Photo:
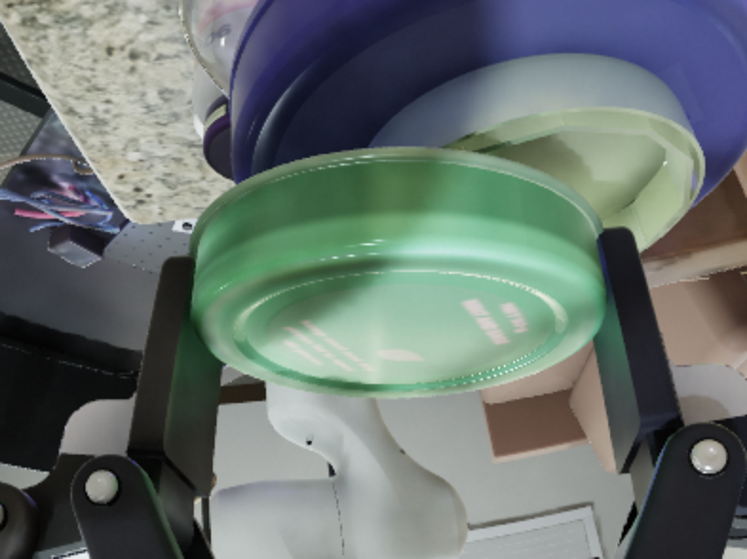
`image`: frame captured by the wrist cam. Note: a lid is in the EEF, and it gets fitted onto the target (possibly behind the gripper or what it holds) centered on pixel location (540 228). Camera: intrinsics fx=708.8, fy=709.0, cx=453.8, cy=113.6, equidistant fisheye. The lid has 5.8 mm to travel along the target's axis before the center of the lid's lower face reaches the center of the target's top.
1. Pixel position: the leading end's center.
(397, 266)

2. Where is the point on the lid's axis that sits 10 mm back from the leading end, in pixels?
(399, 319)

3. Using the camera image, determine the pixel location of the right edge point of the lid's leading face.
(603, 240)

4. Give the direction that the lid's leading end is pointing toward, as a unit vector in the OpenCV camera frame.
[-0.07, -0.78, 0.62]

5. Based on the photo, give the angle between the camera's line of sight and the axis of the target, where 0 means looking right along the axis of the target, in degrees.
62°

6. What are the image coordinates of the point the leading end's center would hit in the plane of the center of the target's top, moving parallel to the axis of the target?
(393, 238)

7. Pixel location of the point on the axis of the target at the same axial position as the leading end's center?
(547, 255)

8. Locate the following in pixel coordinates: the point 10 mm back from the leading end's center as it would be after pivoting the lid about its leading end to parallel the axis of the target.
(405, 318)

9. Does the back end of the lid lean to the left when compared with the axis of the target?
yes

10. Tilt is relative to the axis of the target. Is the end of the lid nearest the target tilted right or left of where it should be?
right

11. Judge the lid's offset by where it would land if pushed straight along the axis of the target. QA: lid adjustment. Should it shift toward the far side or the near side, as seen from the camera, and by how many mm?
Far side, 8.2 mm

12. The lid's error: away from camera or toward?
Toward the camera.
